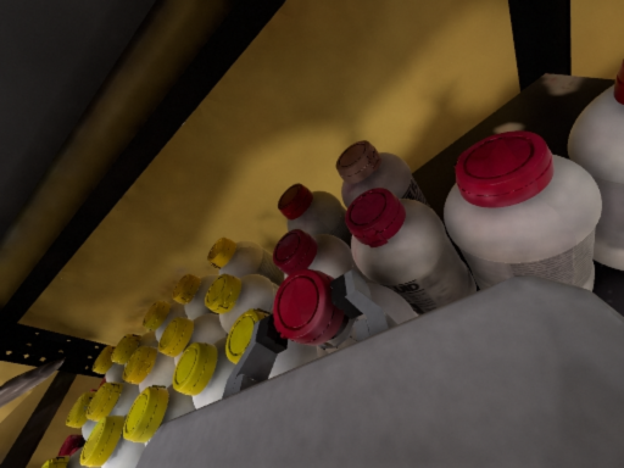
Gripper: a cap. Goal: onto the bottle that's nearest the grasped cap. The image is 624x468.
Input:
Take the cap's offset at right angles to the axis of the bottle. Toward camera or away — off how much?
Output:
6.8 mm away from the camera.
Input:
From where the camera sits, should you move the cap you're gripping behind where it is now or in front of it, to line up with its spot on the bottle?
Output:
In front
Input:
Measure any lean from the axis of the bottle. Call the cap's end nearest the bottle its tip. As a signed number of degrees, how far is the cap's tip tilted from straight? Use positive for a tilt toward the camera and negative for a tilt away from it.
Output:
-7.3°
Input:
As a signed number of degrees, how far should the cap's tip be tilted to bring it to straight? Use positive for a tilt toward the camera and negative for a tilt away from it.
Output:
+7.3°
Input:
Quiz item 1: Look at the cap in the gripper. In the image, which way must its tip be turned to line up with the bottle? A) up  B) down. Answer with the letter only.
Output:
B
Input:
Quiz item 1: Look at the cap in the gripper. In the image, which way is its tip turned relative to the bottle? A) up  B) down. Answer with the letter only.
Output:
A
